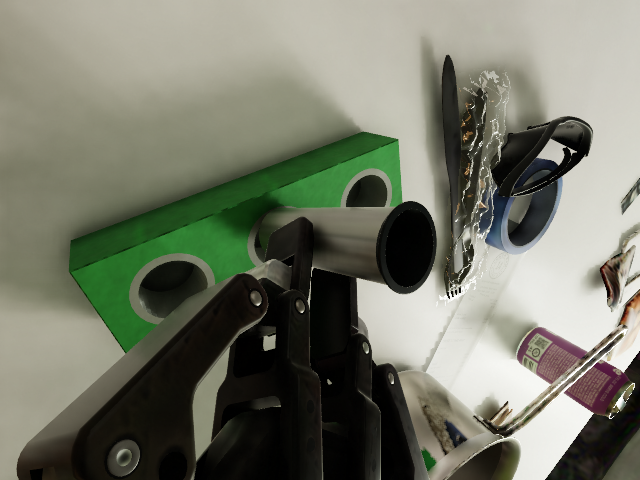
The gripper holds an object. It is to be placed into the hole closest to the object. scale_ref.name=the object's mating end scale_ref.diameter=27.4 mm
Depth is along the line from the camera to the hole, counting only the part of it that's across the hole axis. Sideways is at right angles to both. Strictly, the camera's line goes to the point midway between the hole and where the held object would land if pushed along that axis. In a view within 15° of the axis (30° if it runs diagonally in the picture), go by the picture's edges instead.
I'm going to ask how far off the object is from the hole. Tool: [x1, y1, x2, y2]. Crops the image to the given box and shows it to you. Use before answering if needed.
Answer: [150, 80, 480, 410]
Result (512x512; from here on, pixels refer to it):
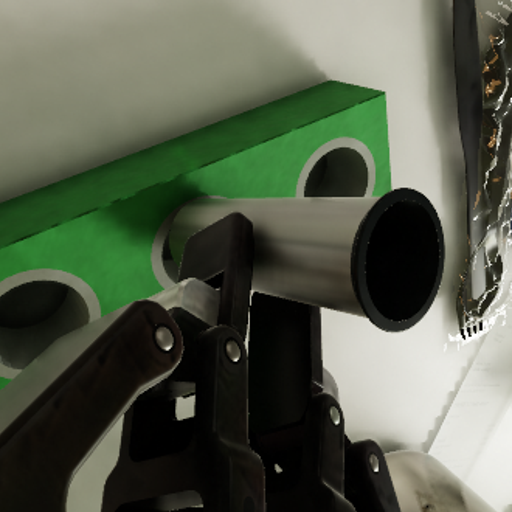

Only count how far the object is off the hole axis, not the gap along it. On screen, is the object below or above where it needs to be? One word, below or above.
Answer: above

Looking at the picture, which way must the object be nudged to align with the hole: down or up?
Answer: Down

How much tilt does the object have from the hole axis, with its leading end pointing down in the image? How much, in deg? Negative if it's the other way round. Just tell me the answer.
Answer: 18

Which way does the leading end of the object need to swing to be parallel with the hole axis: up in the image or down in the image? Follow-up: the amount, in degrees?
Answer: 18° up

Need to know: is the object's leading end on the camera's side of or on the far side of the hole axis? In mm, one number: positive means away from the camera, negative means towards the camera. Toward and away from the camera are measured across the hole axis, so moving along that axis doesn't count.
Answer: -7

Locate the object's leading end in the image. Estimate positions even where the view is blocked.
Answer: [202, 238]

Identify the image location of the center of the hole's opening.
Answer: [204, 248]

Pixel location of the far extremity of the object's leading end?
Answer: [228, 258]

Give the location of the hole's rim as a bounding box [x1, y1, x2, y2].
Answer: [162, 206, 243, 289]

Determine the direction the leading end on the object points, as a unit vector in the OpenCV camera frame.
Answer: [-0.64, -0.08, 0.76]

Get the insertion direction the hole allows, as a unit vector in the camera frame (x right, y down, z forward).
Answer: [-0.52, -0.37, 0.77]

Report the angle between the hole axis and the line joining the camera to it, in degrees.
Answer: 35

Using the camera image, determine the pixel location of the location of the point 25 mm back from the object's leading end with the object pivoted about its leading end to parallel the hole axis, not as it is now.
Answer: [238, 267]

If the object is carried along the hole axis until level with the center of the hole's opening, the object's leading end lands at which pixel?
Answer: [196, 233]
